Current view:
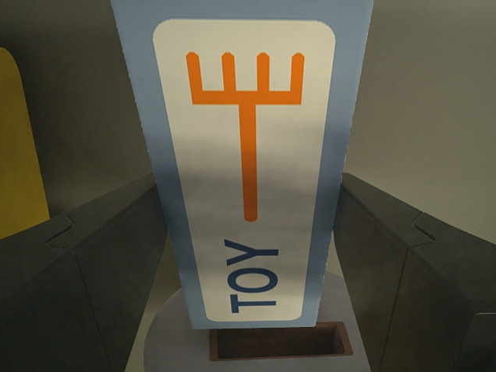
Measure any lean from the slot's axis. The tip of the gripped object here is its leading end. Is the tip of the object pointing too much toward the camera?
No
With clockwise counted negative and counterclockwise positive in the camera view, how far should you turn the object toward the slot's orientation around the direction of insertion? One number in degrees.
+4.0°
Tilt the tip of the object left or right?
Left
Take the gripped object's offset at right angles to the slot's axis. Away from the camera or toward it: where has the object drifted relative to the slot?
Toward it
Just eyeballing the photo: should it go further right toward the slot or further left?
It should go further right.
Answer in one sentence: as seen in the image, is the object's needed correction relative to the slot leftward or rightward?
Its needed correction is rightward.
